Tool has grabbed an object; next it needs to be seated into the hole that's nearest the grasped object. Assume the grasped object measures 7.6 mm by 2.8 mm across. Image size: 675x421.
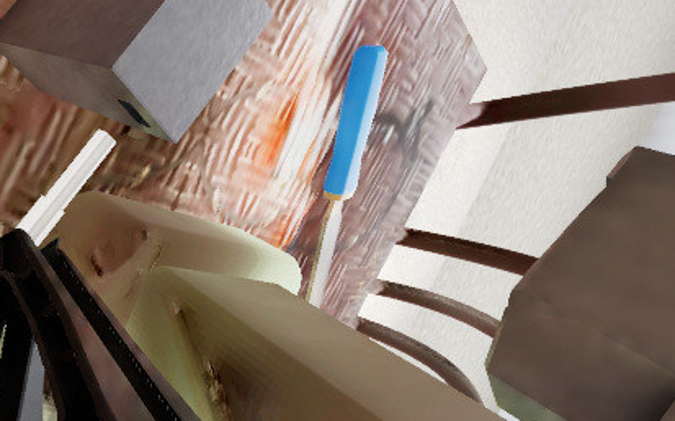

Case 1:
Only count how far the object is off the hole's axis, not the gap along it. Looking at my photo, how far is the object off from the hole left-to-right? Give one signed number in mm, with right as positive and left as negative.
-2.0 mm
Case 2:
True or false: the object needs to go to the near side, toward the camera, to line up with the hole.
True
